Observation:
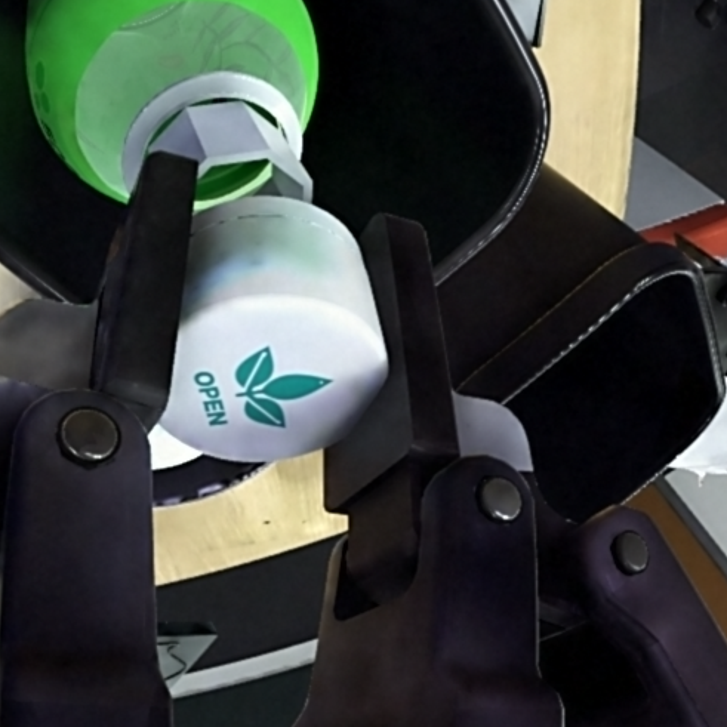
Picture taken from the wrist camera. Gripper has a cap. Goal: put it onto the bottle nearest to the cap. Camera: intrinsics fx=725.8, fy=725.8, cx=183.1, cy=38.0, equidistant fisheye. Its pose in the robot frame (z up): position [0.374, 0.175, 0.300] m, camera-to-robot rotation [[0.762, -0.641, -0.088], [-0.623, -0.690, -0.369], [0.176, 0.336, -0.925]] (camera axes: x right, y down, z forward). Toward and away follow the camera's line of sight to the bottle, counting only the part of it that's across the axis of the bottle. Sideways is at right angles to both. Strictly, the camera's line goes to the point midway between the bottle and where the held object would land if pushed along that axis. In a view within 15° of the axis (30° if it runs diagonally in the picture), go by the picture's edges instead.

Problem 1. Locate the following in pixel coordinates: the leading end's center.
(257, 283)
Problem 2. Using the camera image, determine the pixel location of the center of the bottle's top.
(240, 218)
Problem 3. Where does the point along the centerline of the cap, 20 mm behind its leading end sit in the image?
(265, 387)
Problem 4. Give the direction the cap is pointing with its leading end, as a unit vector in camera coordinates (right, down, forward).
[0.03, -0.34, 0.94]
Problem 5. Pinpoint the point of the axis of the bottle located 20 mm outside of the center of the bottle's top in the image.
(277, 302)
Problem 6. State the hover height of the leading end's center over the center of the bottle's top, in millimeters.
12.3 mm
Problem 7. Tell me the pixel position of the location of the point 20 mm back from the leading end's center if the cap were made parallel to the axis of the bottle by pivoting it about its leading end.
(300, 384)
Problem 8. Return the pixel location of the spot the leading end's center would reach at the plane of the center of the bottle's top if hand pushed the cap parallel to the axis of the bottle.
(236, 233)
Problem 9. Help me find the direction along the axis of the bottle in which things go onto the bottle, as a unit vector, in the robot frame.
[0.00, 0.00, -1.00]
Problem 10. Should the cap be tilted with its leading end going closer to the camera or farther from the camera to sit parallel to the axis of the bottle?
closer
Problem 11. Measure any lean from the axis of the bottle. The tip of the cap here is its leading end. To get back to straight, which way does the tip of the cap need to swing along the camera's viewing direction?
Toward the camera
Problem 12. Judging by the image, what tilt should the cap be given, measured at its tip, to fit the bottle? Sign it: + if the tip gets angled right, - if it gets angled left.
-11°
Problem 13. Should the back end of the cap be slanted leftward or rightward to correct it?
It should be slanted rightward.
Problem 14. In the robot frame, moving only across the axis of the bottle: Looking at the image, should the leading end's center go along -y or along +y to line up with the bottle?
+y
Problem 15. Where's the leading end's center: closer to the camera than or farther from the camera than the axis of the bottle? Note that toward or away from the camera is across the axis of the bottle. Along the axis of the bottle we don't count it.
farther
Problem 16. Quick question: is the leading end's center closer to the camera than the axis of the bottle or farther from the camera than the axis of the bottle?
farther
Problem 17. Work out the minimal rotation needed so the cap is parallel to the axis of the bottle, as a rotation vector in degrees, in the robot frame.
[8, 9, 0]
